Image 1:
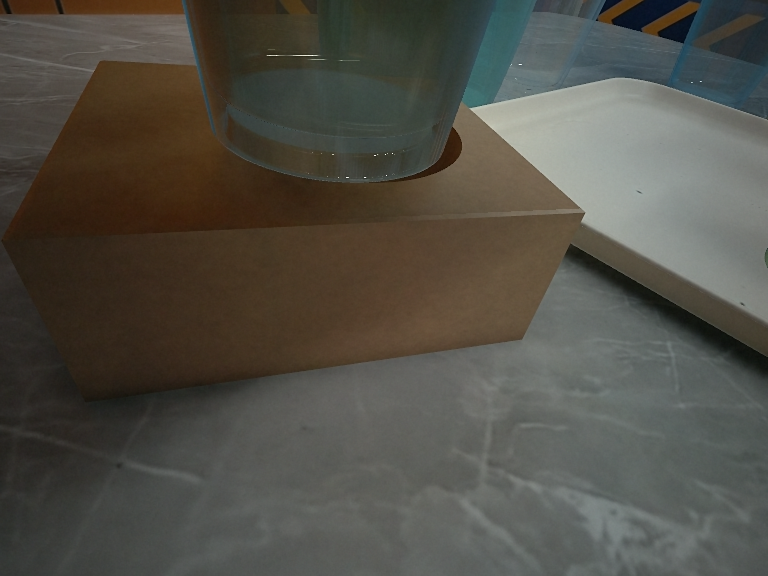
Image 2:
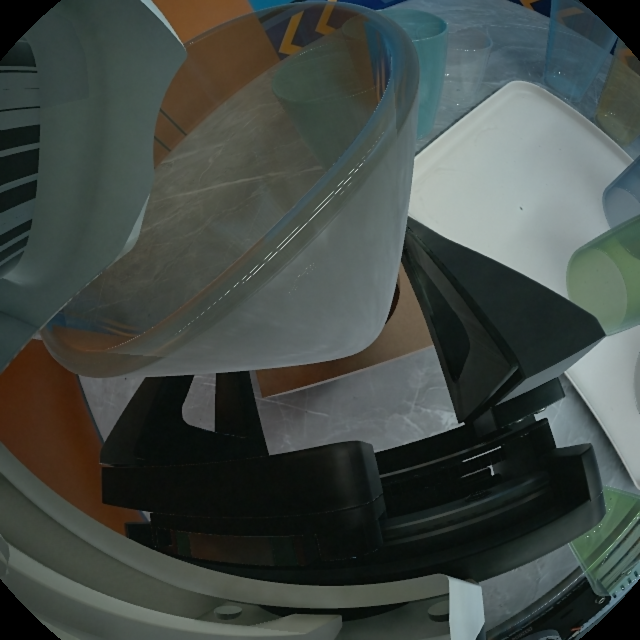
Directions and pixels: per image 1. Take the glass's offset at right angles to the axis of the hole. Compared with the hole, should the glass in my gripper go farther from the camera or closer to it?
It should go farther from the camera.
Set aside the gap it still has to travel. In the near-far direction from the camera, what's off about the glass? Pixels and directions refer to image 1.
It's too near the camera.
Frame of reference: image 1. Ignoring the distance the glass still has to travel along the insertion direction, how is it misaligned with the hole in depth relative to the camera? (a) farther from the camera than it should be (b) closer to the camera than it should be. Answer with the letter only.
b
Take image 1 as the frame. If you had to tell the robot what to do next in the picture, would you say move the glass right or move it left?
I'd say move it right.
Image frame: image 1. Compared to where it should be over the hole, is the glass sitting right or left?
left
